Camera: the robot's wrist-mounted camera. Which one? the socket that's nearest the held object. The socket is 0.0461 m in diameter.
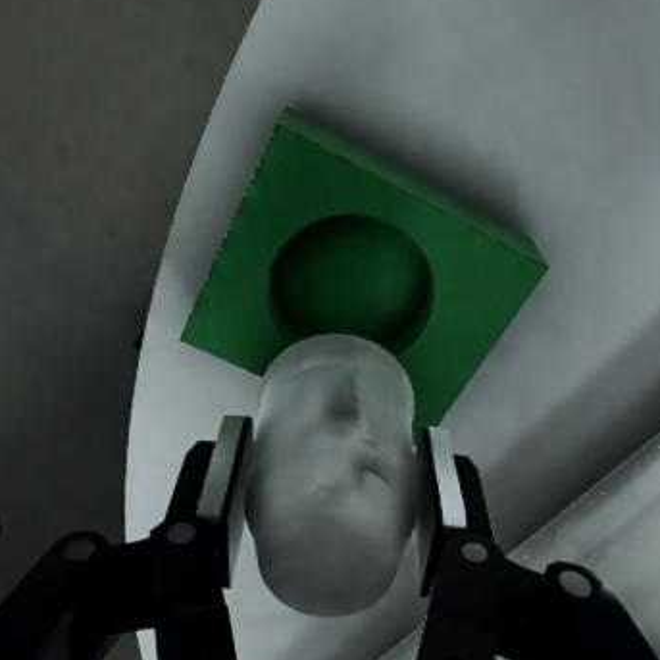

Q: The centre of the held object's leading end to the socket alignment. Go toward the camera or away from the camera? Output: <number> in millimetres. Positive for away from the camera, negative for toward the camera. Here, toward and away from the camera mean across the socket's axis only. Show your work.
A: Leading end at (336, 403), socket at (349, 296)
Gap along the axis ≈ 9.4 mm
Pushed straight in, it lands at (336, 386)
Its miss has a component of 90.1 px away from the camera
Scale that way ≈ 3.15 px/mm
Offset = 90.1 / 3.15 = 28.6 mm
Answer: -28.6

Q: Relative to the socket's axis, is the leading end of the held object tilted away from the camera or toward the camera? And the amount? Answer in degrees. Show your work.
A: Leading end at (336, 403)
50 mm back along its center line: (330, 510)
If it were straight, that would be at (332, 518)
The difference has a component of 7.1 px toward the camera
At about 3.44 px/mm, that's 7.1 / 3.44 = 2.1 mm
Its back end leans asin(2.1 / 50) = 2° that way, so its leading end points away from the camera
Answer: 2° away
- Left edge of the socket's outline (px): (266, 295)
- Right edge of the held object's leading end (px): (413, 405)
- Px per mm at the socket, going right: 3.6
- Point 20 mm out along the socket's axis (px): (349, 328)
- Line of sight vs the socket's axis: 23°
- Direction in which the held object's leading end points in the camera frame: [0.03, -0.48, 0.88]
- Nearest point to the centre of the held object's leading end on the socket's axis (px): (349, 311)
